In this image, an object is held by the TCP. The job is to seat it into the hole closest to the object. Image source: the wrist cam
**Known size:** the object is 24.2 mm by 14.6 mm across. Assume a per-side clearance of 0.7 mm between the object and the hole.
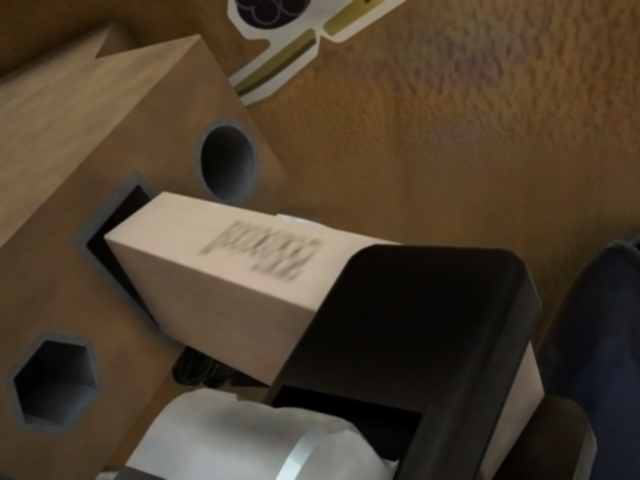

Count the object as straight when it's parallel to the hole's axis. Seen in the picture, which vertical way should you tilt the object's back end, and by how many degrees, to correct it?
Up, 9°

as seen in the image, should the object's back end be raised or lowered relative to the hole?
it should be raised.

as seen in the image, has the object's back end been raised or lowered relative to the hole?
it's been lowered.

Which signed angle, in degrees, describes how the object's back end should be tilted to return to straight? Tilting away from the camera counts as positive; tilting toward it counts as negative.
+7°

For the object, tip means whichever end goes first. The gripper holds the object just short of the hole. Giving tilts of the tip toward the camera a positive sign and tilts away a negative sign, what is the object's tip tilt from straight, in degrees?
-7°

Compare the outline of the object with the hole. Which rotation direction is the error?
Clockwise

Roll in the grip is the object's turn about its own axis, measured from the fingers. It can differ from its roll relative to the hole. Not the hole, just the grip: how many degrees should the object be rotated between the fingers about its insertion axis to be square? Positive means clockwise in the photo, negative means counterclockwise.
-7°
